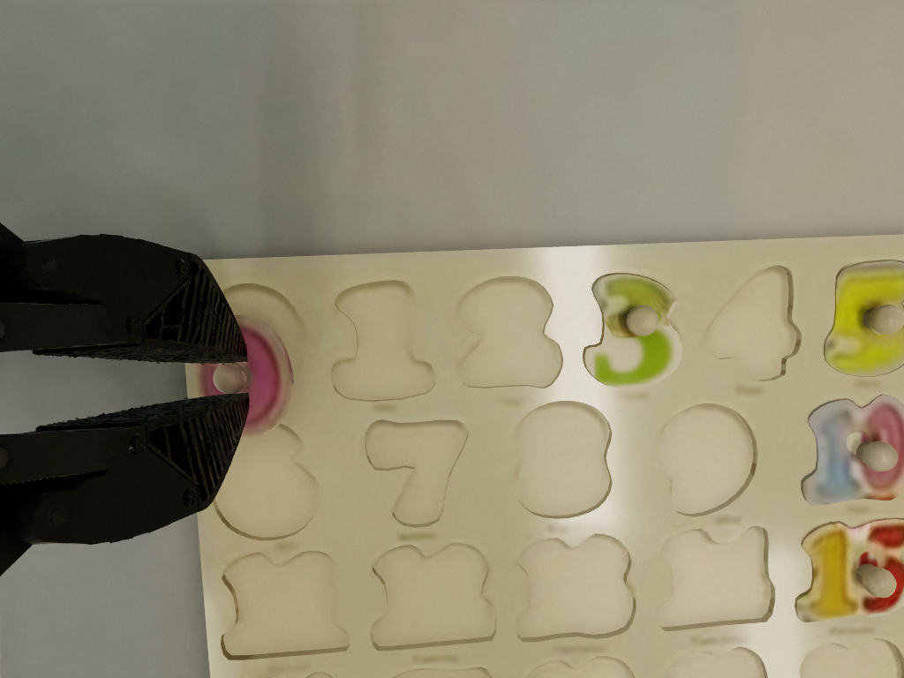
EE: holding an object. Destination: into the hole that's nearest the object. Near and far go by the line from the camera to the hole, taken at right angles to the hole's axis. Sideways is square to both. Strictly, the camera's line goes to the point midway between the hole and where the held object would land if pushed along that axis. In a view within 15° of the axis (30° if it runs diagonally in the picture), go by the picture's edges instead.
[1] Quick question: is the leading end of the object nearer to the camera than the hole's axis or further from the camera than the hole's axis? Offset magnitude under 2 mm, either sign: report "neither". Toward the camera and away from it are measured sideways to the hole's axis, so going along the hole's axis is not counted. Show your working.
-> Leading end at (244, 376), hole at (251, 343)
Gap along the axis ≈ 7.7 mm
Pushed straight in, it lands at (251, 372)
Its miss has a component of 11.8 px further from the camera
Scale that way ≈ 2.65 px/mm
Offset = 11.8 / 2.65 = 4.5 mm
=> Further

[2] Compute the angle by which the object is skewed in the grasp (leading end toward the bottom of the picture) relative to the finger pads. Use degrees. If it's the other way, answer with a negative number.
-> -7

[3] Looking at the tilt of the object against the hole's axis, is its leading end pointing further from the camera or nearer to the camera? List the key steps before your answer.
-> Leading end at (244, 376)
10 mm back along its center line: (226, 380)
If it were straight, that would be at (235, 380)
The difference has a component of 8.9 px further from the camera
At about 2.88 px/mm, that's 8.9 / 2.88 = 3.1 mm
Its tail end leans asin(3.1 / 10) = 18° that way, so its leading end points nearer to the camera
=> Nearer
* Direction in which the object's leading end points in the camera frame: [0.28, -0.10, 0.95]
